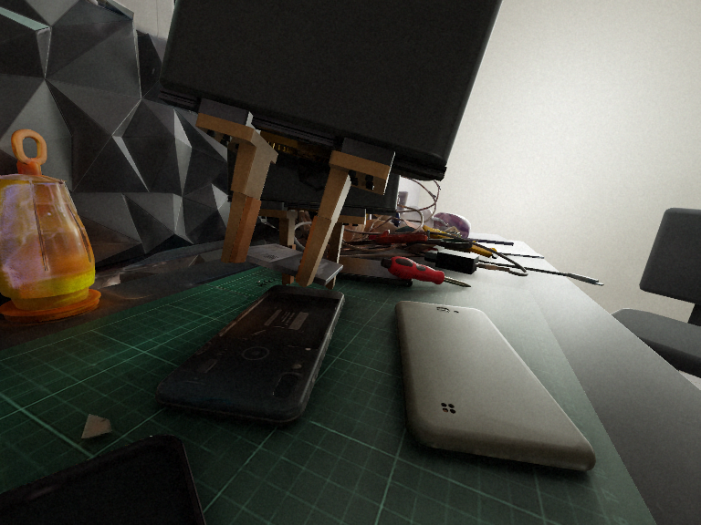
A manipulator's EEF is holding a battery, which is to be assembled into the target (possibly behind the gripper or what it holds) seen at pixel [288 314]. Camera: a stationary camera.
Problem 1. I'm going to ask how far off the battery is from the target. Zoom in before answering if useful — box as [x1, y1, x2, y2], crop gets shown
[140, 180, 350, 390]
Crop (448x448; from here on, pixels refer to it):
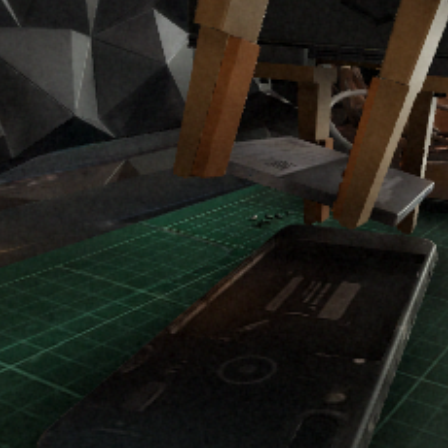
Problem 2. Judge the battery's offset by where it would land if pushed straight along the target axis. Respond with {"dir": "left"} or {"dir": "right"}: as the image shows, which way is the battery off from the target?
{"dir": "right"}
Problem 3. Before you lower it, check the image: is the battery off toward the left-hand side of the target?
No
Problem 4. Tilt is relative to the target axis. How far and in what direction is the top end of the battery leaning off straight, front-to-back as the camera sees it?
4° away from the camera
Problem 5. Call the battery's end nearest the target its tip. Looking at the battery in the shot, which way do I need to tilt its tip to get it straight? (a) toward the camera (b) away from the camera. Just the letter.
b
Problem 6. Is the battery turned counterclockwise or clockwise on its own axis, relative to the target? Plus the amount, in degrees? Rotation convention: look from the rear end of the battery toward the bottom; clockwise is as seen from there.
1° clockwise
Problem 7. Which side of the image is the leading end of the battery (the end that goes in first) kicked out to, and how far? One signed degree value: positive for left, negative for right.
14°
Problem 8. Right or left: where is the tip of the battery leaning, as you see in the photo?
left
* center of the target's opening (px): [317, 287]
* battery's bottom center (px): [330, 178]
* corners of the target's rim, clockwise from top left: [164, 332], [274, 236], [426, 254], [381, 361]
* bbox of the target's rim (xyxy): [164, 236, 426, 361]
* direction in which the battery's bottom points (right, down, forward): [-0.29, 0.95, 0.13]
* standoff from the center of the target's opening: 38.5 mm
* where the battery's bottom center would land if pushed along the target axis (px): [327, 287]
